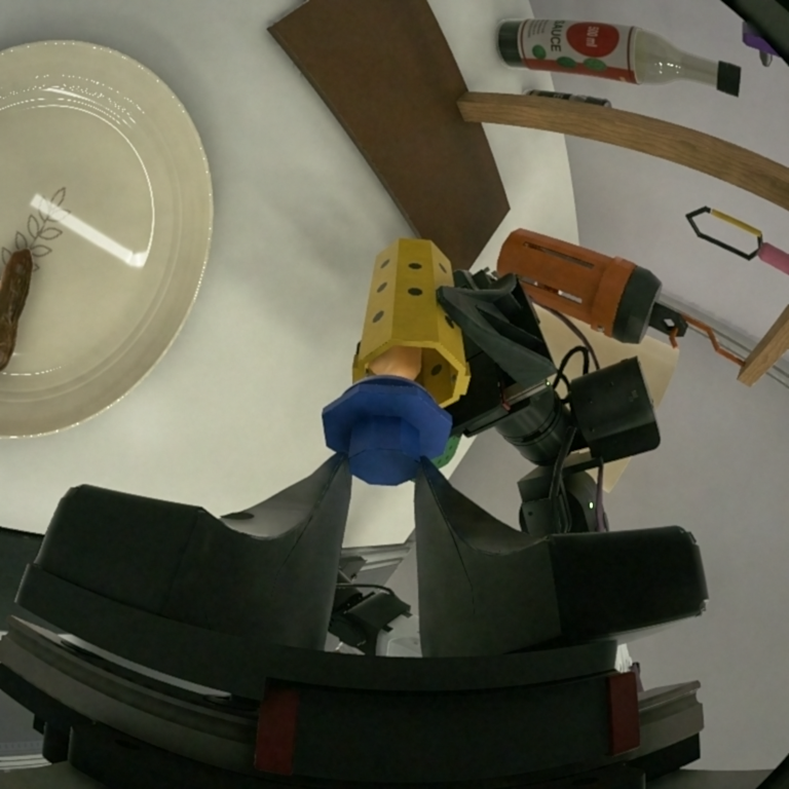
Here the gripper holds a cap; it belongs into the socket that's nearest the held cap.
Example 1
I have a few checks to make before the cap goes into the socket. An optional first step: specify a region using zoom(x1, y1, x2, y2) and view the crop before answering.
zoom(270, 260, 510, 500)
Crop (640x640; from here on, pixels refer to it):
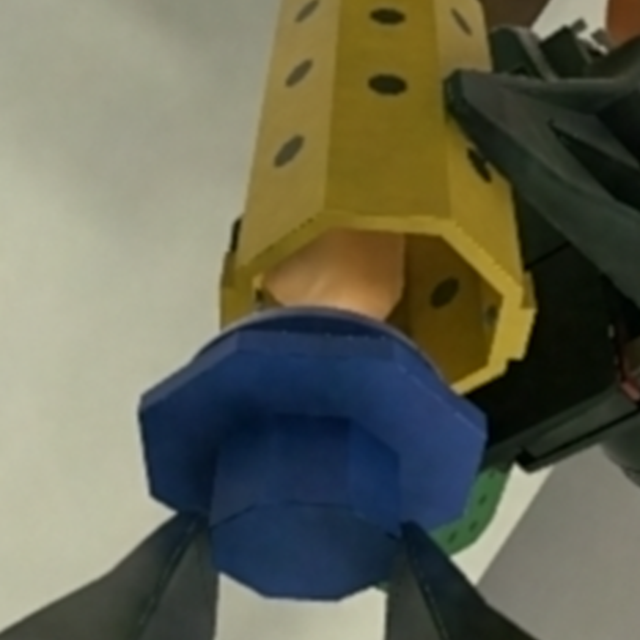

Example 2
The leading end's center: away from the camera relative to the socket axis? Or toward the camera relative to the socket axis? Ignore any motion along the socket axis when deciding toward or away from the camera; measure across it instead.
toward
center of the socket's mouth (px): (374, 323)
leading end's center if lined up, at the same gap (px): (372, 415)

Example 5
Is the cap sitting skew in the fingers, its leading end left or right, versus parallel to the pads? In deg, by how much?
0.1 degrees left

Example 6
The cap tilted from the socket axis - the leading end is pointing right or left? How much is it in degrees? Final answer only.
0.1 degrees left

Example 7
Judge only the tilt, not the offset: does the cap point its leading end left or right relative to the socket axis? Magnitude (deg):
0.1 degrees left
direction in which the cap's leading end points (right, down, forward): [0.04, -0.73, 0.68]
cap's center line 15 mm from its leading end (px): (308, 470)
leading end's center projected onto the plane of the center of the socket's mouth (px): (320, 296)

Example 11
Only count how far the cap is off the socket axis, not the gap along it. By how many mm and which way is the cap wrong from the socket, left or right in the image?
8.8 mm left
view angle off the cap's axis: 48.8 degrees
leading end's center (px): (314, 388)
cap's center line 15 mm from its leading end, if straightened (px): (308, 470)
